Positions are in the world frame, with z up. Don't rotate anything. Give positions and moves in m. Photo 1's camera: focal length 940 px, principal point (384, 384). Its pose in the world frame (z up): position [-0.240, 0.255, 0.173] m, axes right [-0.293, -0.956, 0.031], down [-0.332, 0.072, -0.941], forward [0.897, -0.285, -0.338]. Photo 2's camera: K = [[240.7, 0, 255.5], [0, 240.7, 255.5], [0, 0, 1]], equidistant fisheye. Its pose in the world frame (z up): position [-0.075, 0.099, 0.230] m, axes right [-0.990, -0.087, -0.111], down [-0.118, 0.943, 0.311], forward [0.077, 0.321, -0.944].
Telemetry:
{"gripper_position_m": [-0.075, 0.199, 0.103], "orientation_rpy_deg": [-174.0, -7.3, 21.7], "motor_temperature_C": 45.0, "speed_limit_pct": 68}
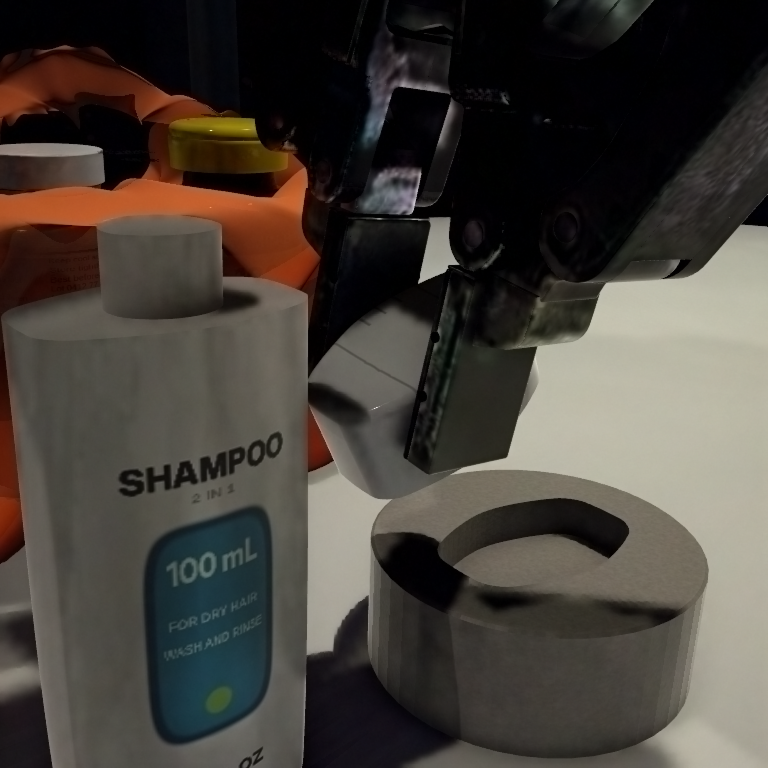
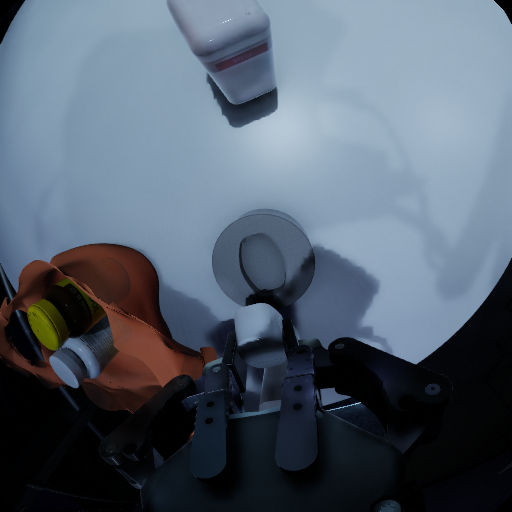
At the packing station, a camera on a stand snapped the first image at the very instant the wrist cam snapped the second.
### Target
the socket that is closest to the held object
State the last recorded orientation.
[-174.0, -7.3, 21.7]

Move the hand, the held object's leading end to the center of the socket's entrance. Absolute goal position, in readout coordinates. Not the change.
[-0.071, 0.172, 0.069]
